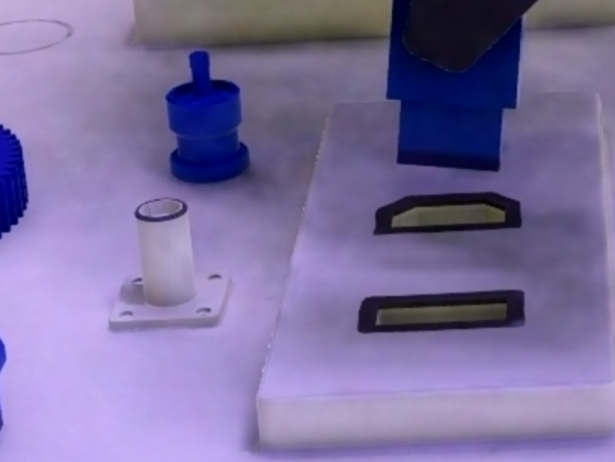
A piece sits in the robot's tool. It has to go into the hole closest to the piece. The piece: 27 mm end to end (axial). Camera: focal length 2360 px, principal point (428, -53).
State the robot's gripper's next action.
Tilt the piece's top 8 degrees left and 14 degrees toward the camera, pivoting on its lower end. Then slide it straight in.
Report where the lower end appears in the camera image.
(449, 164)
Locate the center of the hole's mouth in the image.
(448, 212)
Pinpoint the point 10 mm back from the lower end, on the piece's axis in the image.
(453, 102)
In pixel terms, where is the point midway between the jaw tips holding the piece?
(438, 60)
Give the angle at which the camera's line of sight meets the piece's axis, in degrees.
82
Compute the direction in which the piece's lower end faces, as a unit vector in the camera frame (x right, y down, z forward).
[-0.07, 1.00, 0.05]
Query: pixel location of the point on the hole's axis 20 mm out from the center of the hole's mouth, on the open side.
(439, 96)
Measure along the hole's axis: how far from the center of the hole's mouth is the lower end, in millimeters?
8.3 mm
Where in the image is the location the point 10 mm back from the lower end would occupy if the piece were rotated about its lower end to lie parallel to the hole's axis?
(445, 106)
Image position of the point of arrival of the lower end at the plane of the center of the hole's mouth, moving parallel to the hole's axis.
(452, 212)
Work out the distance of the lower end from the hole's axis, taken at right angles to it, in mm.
0.7
